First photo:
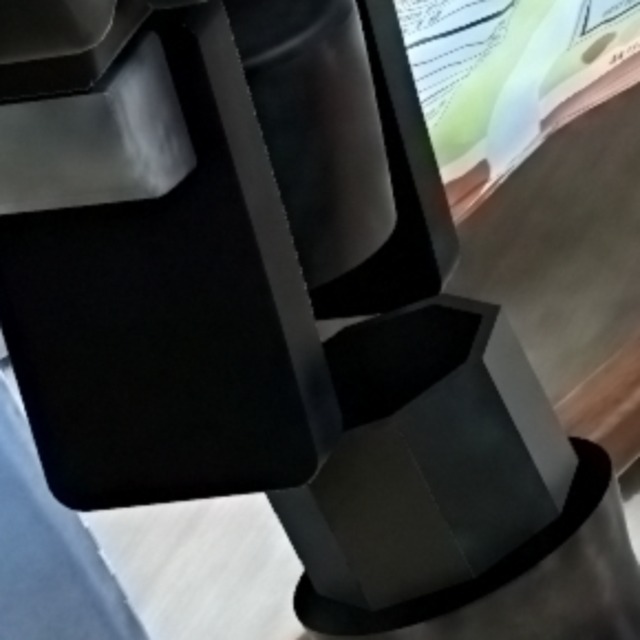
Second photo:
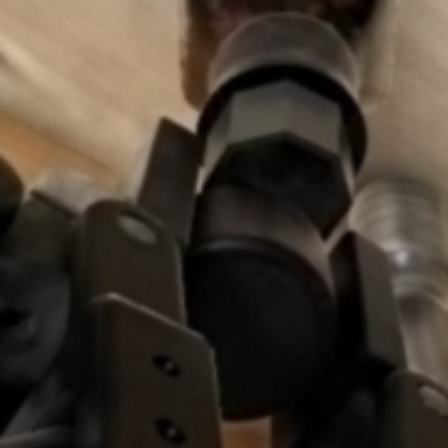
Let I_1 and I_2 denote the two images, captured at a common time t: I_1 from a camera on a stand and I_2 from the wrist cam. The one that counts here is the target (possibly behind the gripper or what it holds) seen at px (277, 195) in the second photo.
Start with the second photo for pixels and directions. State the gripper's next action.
Tilt the held cap's back end 13° farther from the camera, pivoting on its leading end. Move the held cap 6 mm right and 5 mm closer to the camera. Then guide it straight on.
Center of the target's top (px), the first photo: [369, 373]
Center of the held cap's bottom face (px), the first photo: [222, 251]
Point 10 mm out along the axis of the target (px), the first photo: [312, 262]
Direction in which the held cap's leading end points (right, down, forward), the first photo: [0.21, 0.91, 0.36]
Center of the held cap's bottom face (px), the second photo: [234, 274]
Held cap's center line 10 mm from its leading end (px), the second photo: [234, 306]
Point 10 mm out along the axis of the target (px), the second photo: [276, 237]
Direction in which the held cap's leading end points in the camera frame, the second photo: [0.01, -0.47, 0.88]
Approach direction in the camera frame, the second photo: [0.05, -0.66, 0.75]
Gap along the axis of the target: 12 mm
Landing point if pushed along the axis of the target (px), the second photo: [238, 223]
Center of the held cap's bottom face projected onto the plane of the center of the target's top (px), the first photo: [292, 384]
